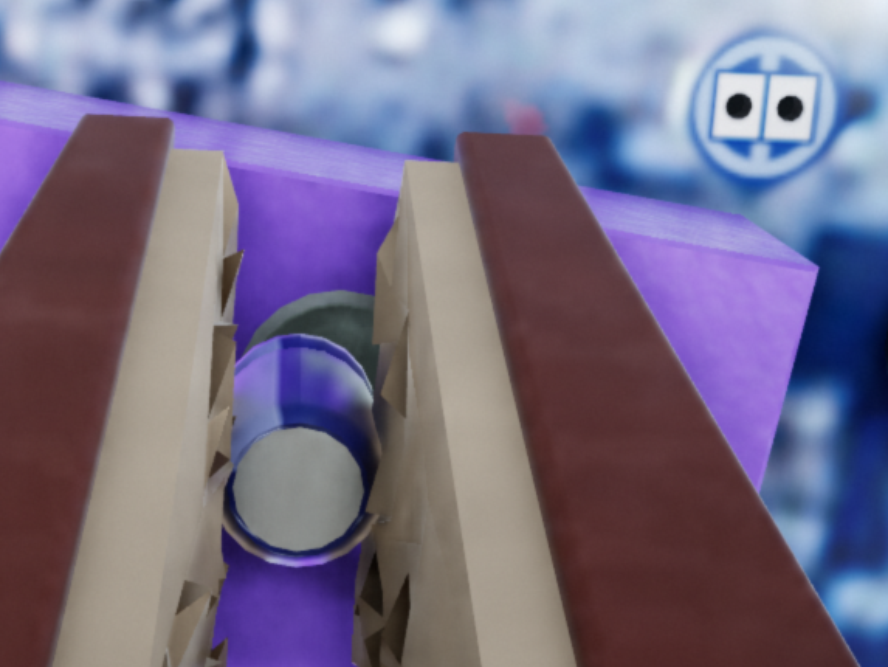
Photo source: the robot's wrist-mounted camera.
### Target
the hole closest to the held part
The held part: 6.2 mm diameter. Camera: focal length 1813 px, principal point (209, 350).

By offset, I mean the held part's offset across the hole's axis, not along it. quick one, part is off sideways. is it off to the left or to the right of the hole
to the left
